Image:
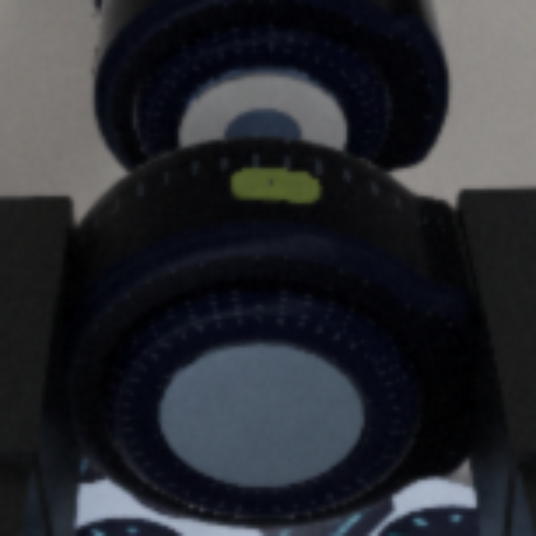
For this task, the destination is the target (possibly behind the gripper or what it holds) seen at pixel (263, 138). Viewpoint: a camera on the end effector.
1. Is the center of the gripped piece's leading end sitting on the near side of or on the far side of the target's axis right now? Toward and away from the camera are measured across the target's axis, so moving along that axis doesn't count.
near side

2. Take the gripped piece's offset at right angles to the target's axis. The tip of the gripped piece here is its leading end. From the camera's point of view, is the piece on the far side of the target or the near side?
The near side

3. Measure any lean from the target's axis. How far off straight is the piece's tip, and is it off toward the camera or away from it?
8°, away from the camera

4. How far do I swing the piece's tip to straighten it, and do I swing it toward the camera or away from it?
8°, toward the camera
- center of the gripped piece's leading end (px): (270, 286)
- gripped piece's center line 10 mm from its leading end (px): (273, 392)
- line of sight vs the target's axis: 47 degrees
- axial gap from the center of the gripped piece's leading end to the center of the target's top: 16.0 mm
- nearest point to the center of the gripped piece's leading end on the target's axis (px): (271, 295)
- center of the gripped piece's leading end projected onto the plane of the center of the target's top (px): (261, 130)
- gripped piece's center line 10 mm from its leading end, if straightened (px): (276, 405)
